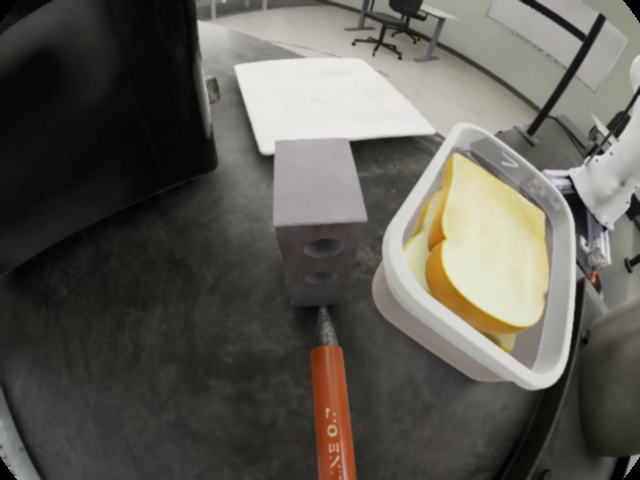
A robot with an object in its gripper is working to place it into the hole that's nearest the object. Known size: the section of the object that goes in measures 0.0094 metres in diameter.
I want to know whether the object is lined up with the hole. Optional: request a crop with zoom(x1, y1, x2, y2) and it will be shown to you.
zoom(240, 250, 370, 380)
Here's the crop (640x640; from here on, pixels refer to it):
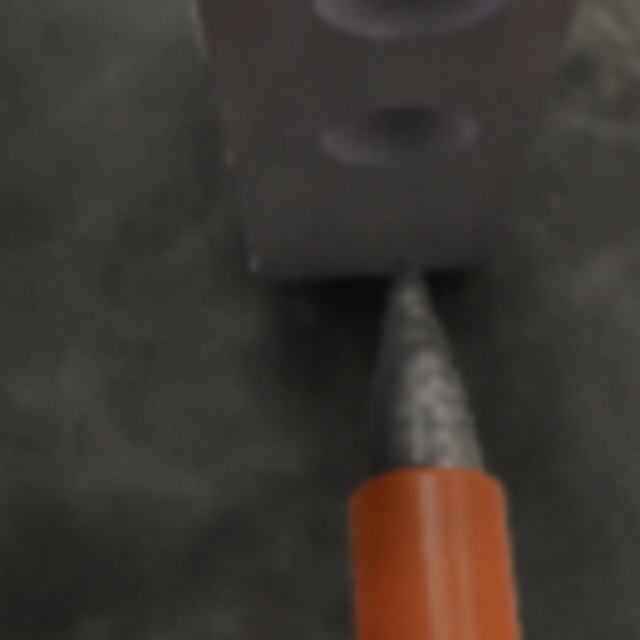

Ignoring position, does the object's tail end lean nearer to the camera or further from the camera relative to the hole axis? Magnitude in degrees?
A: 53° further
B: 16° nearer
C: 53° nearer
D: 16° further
B

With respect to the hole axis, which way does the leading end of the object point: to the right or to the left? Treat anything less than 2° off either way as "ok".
ok

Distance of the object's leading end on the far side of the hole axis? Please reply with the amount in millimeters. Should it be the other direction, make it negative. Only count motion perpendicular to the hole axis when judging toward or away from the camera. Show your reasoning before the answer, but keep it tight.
Leading end at (405, 259), hole at (400, 137)
Gap along the axis ≈ 11.5 mm
Pushed straight in, it lands at (394, 138)
Its miss has a component of 0.4 px further from the camera
Scale that way ≈ 4.0 px/mm
Offset = 0.4 / 4.0 = 0.1 mm
=> 0.1

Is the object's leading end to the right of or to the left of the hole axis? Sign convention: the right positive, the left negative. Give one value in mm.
-0.6
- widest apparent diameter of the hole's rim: 157 px
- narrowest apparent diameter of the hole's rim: 57 px
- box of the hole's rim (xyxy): [322, 106, 478, 165]
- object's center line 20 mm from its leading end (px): (423, 468)
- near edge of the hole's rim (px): (397, 107)
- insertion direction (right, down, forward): [-0.09, -0.87, 0.49]
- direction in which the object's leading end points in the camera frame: [-0.07, -0.70, 0.71]
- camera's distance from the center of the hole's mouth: 11.9 cm
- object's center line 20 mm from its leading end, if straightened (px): (428, 484)
